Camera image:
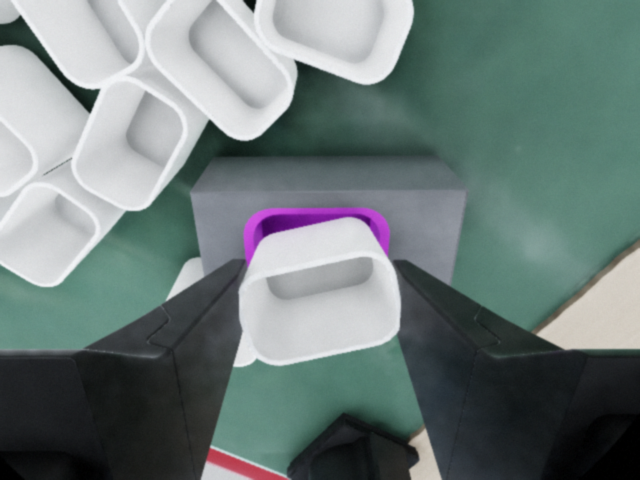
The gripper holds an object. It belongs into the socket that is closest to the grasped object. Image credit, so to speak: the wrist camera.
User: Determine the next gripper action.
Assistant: Swing the object's back end 14° farther from the camera, pivoting on its leading end. Twist it 12° clockwise, as seen from its back end. Then push it straight in.
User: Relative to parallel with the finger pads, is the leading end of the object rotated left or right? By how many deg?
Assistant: 0°
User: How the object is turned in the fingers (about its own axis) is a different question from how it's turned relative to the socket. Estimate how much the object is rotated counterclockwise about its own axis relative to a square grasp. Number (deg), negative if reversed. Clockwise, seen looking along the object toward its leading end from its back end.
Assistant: 13
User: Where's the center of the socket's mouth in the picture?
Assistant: (316, 252)
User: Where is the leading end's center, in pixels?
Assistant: (317, 260)
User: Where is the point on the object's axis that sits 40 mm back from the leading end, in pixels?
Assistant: (320, 307)
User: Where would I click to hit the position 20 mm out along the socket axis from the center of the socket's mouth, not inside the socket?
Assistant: (317, 282)
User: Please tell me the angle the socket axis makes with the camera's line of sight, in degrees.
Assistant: 31°
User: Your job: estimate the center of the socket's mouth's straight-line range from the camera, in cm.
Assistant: 15.2 cm
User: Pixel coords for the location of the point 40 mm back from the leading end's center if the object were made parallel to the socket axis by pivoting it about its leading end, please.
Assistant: (319, 337)
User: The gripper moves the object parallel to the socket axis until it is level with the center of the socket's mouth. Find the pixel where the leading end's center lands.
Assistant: (317, 252)
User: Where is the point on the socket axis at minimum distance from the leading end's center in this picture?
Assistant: (317, 260)
